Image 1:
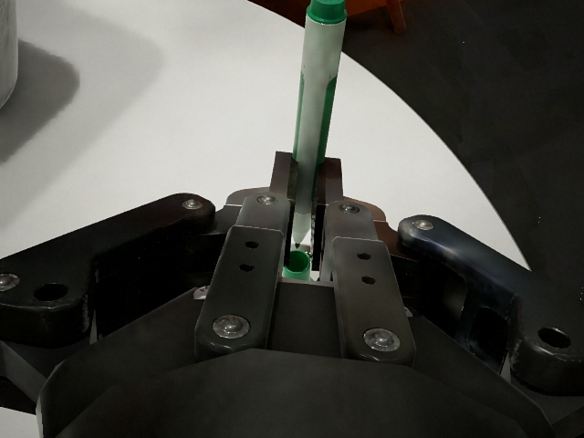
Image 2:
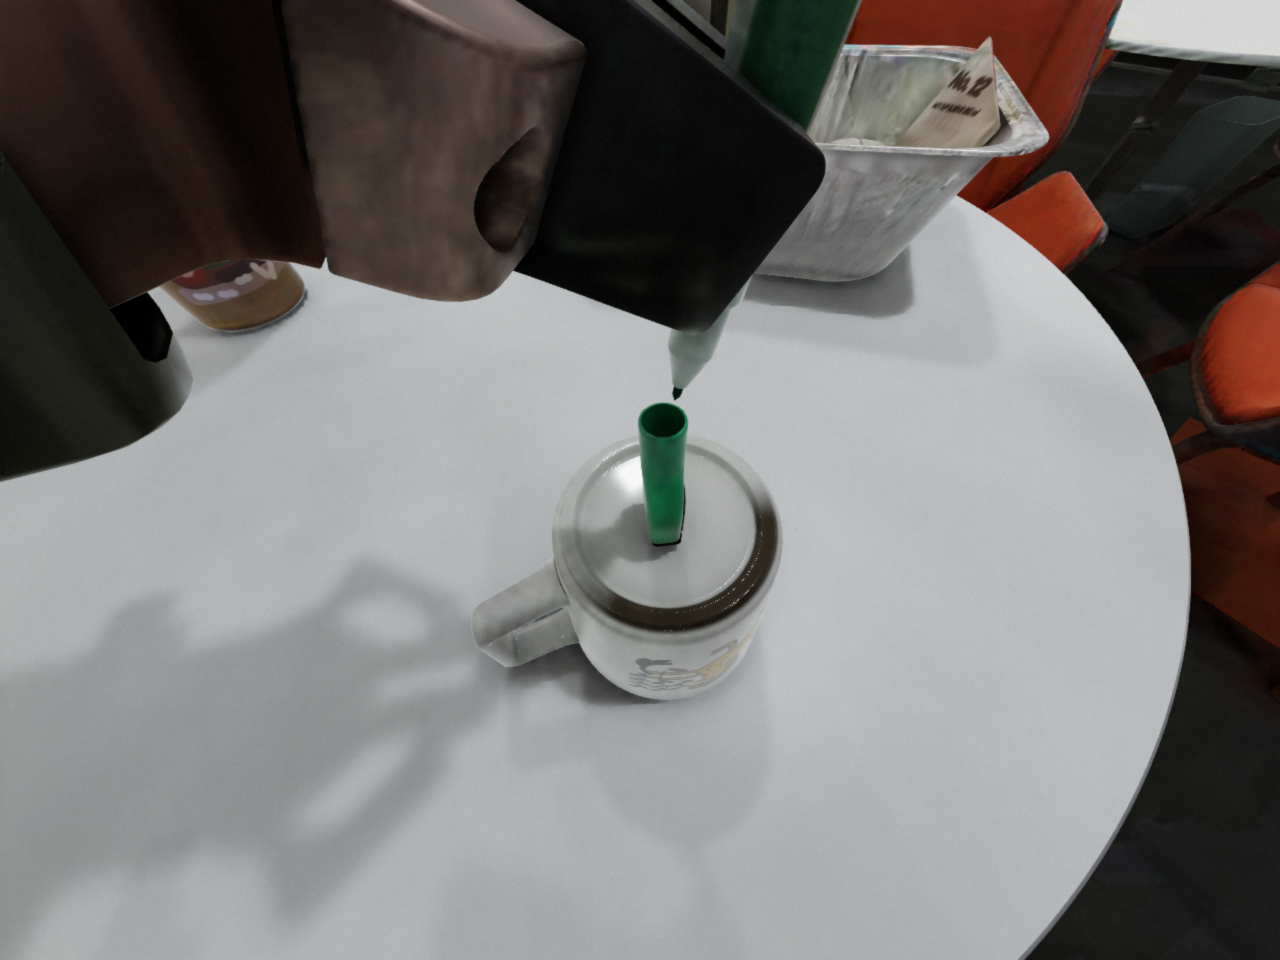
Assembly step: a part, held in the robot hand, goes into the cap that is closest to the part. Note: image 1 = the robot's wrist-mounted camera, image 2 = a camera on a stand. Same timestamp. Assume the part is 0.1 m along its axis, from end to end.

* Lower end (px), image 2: (674, 400)
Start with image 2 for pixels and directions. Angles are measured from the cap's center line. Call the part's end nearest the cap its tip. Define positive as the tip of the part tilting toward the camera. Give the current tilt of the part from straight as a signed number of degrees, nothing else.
-2.1
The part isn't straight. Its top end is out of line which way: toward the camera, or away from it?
toward
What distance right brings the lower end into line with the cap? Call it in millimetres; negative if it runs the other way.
-2.2
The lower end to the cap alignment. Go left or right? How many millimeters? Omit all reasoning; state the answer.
2.2 mm left
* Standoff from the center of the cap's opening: 5.4 mm
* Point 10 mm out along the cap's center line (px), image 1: (296, 248)
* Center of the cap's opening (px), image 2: (663, 420)
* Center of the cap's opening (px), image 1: (296, 261)
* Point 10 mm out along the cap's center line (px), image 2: (663, 385)
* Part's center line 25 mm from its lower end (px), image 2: (709, 286)
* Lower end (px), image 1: (296, 249)
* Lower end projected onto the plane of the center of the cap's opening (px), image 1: (296, 256)
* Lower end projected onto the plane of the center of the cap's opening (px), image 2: (673, 418)
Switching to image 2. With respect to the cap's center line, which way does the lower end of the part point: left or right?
Left
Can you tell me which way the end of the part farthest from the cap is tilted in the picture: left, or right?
Right
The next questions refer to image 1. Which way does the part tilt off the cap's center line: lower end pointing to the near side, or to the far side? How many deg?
8.8° to the near side
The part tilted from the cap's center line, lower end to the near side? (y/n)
Yes
